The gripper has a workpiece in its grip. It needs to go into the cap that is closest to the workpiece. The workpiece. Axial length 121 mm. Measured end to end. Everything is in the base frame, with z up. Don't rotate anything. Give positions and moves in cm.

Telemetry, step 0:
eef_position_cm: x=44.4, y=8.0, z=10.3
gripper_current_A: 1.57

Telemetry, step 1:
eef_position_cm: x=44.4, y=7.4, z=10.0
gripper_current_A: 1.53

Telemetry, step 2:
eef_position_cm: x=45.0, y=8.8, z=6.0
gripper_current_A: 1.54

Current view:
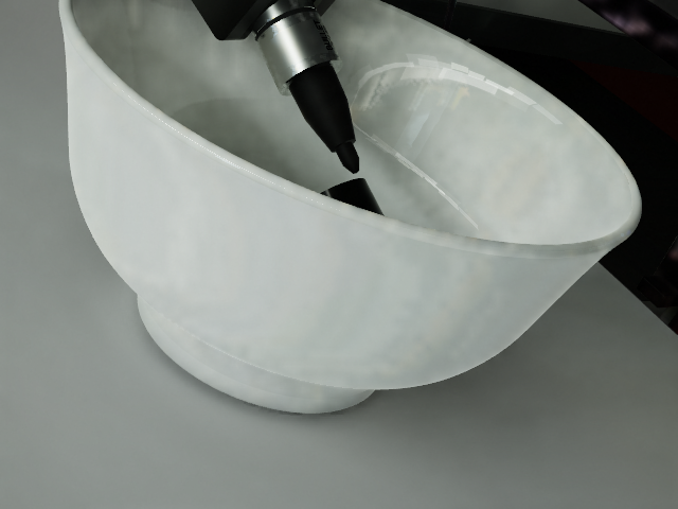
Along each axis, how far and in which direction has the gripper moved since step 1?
x=0.6, y=1.4, z=-4.0
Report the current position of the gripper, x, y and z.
x=45.0, y=8.8, z=6.0
